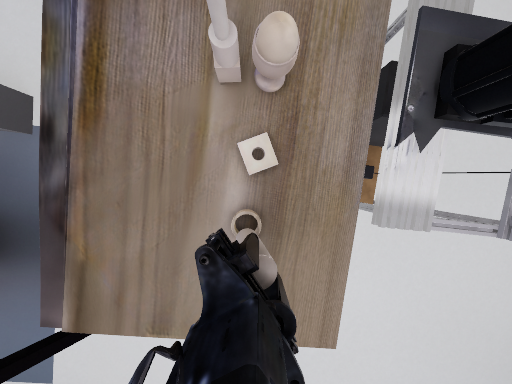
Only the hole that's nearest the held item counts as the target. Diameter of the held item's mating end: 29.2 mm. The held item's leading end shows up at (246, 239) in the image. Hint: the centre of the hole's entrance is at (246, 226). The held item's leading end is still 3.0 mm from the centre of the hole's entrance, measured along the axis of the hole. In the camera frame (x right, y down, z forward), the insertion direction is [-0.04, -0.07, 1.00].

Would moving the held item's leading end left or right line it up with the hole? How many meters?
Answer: 0.0013 m left
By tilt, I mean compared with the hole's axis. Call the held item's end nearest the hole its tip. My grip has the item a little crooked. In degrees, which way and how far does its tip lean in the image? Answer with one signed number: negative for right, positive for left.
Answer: 7.0°
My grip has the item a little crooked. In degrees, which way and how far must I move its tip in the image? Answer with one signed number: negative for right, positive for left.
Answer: -7.0°
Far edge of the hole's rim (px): (245, 238)
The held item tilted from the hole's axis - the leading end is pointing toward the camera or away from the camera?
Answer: Away
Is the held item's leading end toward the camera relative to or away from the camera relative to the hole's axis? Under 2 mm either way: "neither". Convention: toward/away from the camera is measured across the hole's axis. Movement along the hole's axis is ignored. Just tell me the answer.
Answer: Away
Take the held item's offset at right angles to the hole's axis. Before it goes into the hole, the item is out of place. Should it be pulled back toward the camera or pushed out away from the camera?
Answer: Pulled back
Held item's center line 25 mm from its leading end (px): (249, 245)
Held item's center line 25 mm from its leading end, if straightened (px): (246, 246)
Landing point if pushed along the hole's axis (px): (246, 238)
